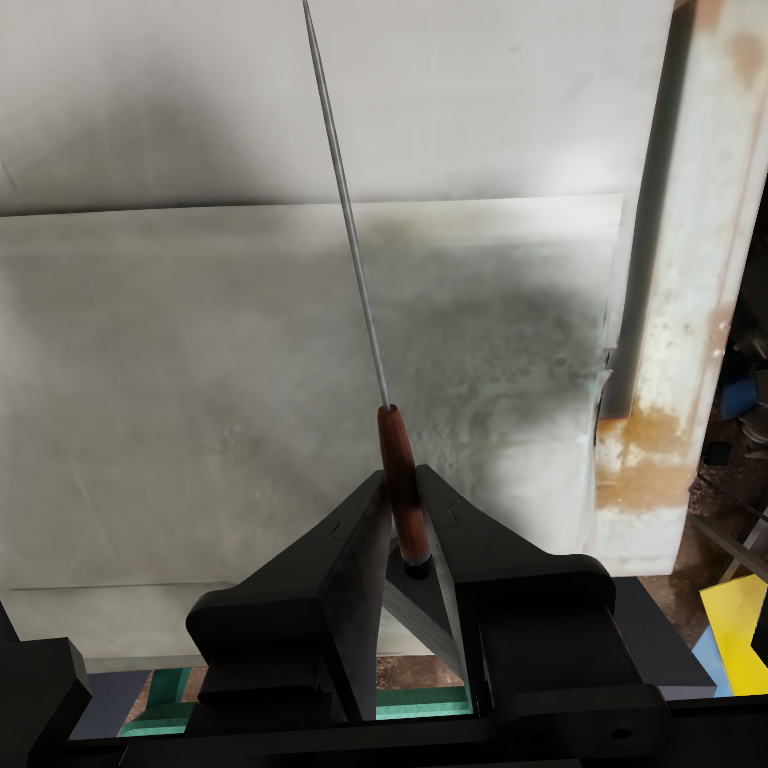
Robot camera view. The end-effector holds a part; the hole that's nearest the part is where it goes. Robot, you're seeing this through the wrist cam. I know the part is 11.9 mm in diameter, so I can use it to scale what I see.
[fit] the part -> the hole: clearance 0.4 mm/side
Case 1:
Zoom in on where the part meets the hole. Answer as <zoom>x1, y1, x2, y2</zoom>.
<zoom>340, 460, 510, 630</zoom>
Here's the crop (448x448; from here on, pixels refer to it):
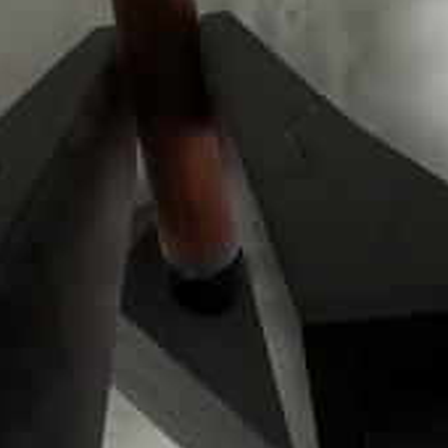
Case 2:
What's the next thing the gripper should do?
Tilt the part's back end 12° to the right and 15° nearer to the camera, pivoting on its leading end. Shift the part 1 mm to the right and 1 mm nearer to the camera. Then guide it straight in.
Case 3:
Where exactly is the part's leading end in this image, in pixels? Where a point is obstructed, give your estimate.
(202, 247)
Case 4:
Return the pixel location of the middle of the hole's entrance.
(205, 271)
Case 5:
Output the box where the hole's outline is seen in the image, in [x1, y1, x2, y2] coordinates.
[163, 229, 247, 315]
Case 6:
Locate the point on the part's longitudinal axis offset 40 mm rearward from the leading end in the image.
(163, 52)
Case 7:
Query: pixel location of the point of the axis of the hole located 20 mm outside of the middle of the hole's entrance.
(211, 220)
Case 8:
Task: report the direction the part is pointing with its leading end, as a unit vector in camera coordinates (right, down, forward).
[0.17, 0.85, 0.51]
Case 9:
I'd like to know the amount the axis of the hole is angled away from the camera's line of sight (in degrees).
19°
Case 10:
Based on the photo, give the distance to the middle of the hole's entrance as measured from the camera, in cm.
18.3 cm
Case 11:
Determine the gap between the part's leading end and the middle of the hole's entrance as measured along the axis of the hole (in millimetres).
6 mm
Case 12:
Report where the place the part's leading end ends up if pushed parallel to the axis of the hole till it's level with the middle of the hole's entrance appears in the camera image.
(201, 261)
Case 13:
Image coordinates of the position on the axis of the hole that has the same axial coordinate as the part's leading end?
(206, 257)
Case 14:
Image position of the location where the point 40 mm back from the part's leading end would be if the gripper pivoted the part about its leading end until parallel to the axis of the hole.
(216, 126)
